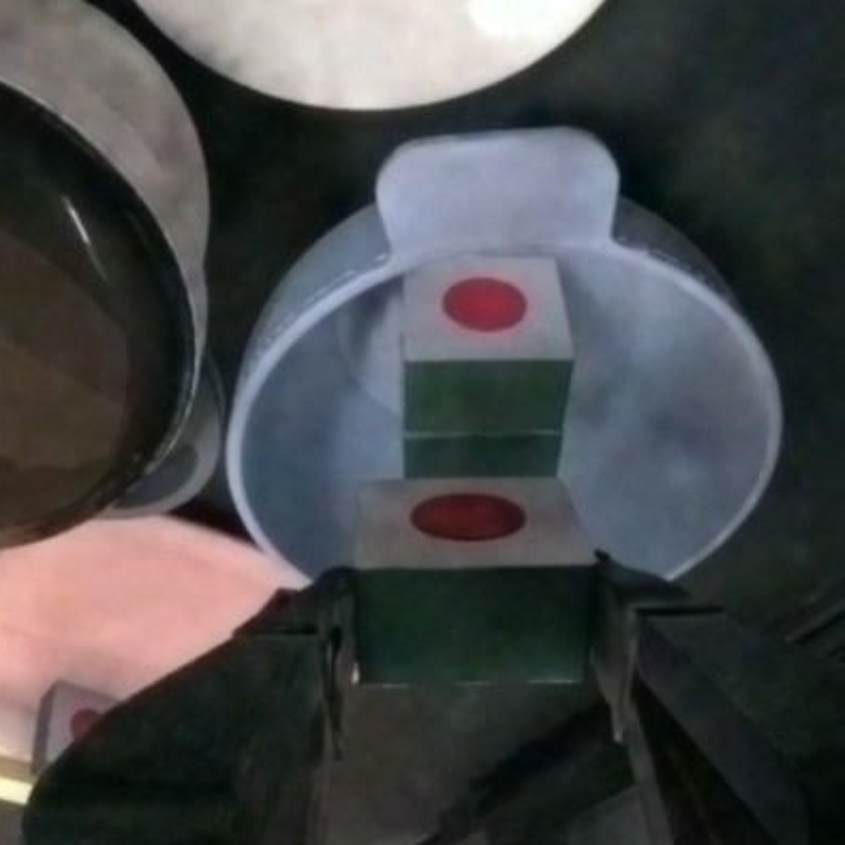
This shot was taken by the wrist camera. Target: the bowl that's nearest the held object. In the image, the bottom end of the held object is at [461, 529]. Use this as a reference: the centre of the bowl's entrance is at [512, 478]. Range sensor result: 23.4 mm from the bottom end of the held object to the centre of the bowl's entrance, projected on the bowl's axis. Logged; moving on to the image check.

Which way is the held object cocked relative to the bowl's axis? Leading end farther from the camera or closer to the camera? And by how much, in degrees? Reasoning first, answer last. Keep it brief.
If it were straight, the held object would be seen about 52° from end-on
It's seen about 24° from end-on
Its back end leans 52 - 24 = 28° closer to the camera, so its leading end points farther from the camera
Answer: Farther, 28°

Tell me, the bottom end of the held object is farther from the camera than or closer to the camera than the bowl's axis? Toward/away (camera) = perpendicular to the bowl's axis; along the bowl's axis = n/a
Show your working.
Leading end at [461, 529], bowl at [512, 478]
Gap along the axis ≈ 23.4 mm
Pushed straight in, it lands at [451, 437]
Its miss has a component of 47.4 px closer to the camera
Scale that way ≈ 3.32 px/mm
Offset = 47.4 / 3.32 = 14.3 mm
Answer: Closer

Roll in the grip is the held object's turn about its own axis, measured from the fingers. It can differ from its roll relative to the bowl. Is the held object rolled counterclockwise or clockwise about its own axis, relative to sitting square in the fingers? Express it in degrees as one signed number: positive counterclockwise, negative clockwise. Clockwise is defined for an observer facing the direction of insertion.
0
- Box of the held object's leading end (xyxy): [360, 477, 560, 580]
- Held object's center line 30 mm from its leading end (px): [471, 609]
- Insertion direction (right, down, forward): [-0.06, -0.82, 0.57]
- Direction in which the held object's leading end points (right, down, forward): [-0.03, -0.47, 0.88]
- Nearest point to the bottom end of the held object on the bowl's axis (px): [525, 567]
